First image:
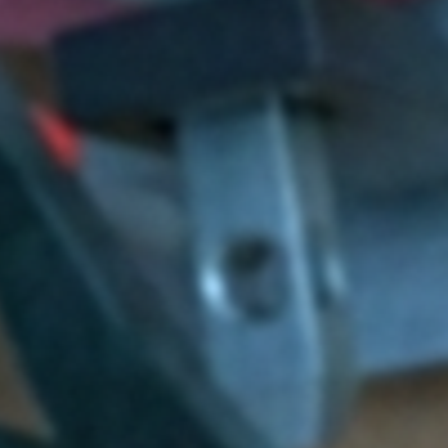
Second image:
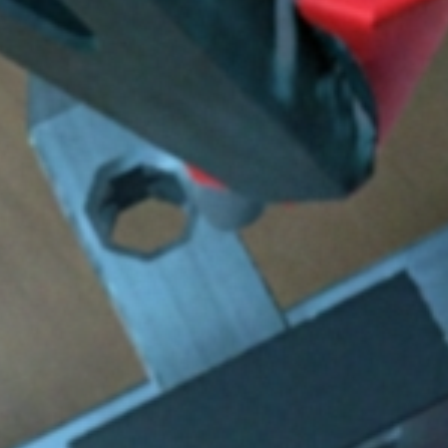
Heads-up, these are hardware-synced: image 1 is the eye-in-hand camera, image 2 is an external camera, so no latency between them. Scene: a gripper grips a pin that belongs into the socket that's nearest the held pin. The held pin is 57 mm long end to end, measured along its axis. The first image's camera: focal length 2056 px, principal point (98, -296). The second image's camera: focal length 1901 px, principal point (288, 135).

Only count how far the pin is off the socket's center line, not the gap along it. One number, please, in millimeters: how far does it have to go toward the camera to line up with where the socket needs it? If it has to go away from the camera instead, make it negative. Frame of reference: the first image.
+6 mm
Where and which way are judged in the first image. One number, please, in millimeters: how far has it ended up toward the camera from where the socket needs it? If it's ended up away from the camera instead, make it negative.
-6 mm
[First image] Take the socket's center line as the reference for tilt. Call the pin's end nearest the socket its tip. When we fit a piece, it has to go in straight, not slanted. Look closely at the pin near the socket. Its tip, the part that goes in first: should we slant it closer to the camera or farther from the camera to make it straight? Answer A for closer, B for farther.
B
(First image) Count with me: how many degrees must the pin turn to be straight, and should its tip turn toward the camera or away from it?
8 degrees, away from the camera.
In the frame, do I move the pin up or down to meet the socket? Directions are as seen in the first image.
down
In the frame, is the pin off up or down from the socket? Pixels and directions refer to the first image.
up
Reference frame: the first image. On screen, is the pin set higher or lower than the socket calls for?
higher
